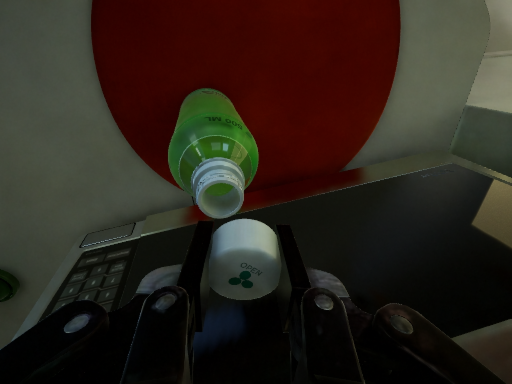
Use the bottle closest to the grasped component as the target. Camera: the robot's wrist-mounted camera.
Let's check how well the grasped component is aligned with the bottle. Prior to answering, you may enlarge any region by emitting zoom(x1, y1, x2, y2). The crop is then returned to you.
zoom(150, 130, 300, 280)
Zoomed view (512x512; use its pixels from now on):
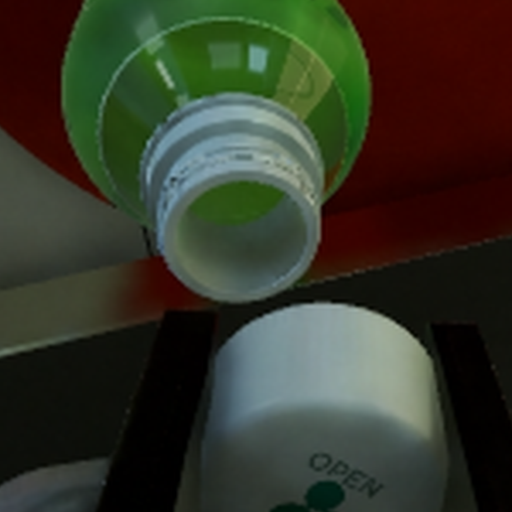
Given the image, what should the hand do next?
Swing the grasped component's back end 10° to the right, pivoting on its leading end. Shift the grasped component 0.7 cm to the left and 0.5 cm nearer to the camera. Then slide it straight on.
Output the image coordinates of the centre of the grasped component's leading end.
(322, 392)
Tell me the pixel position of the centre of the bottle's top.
(242, 239)
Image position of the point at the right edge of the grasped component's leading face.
(438, 380)
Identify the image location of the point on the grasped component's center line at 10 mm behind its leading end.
(322, 450)
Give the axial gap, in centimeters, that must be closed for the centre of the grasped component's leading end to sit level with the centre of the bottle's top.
3.2 cm
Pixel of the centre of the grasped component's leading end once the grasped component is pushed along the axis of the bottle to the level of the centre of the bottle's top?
(290, 258)
